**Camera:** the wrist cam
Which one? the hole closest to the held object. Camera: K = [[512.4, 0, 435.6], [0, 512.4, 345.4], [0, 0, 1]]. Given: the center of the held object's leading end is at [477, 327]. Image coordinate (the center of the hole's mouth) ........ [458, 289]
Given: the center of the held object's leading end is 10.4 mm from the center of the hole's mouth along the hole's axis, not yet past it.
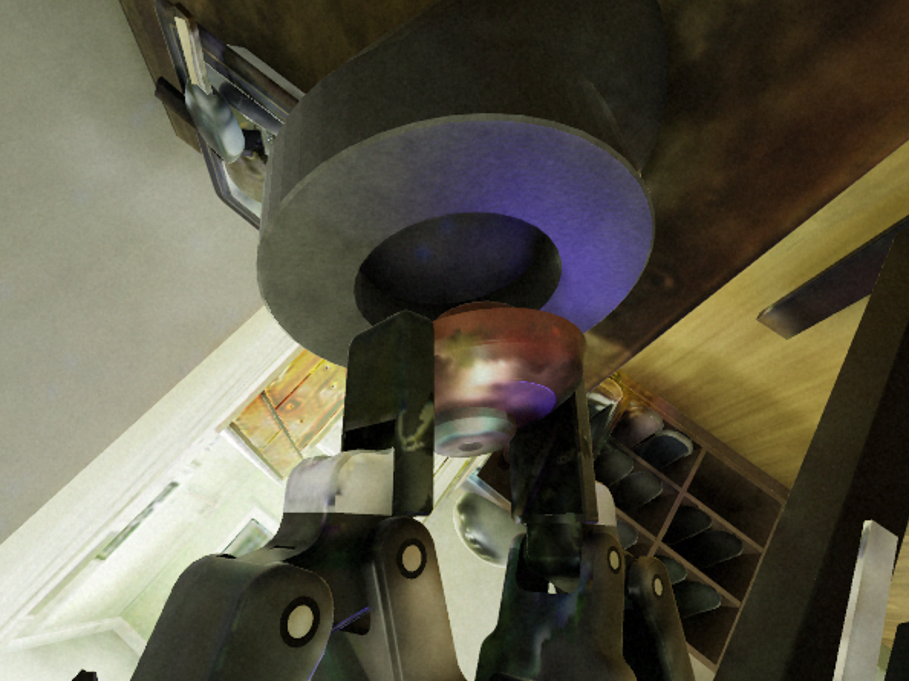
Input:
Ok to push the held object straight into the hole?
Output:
Not yet. Move the held object 3 mm left and 3 mm towards the camera. Then push it straight in.

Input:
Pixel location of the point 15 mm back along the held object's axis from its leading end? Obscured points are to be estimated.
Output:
[485, 381]

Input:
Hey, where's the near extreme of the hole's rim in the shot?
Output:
[443, 214]

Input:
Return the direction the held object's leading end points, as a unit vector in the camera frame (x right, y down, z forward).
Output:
[-0.09, -0.85, 0.52]

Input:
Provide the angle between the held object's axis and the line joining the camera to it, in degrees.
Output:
58

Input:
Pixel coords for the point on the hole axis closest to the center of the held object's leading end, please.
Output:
[464, 323]

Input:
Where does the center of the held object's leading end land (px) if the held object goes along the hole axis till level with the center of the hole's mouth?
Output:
[470, 294]
